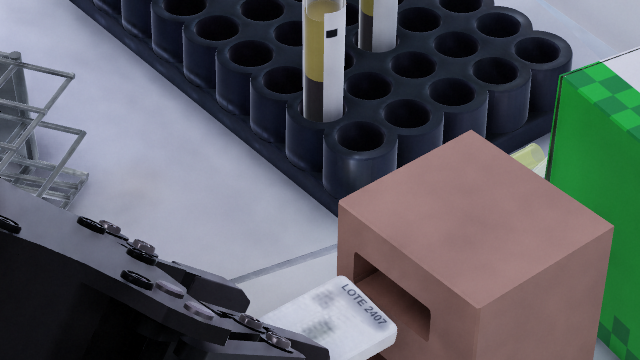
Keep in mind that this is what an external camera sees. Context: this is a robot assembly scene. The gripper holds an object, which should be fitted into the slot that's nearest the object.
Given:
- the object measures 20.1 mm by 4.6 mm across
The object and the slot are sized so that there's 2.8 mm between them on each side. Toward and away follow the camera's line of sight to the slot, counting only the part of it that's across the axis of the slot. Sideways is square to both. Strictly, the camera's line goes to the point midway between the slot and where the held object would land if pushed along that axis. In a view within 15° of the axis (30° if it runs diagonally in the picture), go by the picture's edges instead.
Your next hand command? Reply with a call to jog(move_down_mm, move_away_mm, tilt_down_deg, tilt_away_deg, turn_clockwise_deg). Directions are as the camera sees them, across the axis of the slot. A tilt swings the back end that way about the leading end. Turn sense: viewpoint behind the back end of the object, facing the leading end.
jog(0.3, -0.3, 1, 2, -8)

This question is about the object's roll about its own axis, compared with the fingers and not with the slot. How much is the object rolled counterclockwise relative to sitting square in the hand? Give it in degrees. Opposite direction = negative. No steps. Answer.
-15
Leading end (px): (370, 306)
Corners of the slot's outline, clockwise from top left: (354, 250), (431, 310), (428, 343), (353, 283)
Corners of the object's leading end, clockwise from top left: (343, 272), (401, 328), (398, 342), (340, 285)
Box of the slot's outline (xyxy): [353, 250, 431, 343]
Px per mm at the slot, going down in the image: 4.5
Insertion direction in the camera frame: [0.76, -0.40, 0.51]
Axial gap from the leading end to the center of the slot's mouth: 5.8 mm
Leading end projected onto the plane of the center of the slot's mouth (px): (389, 295)
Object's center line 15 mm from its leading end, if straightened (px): (318, 336)
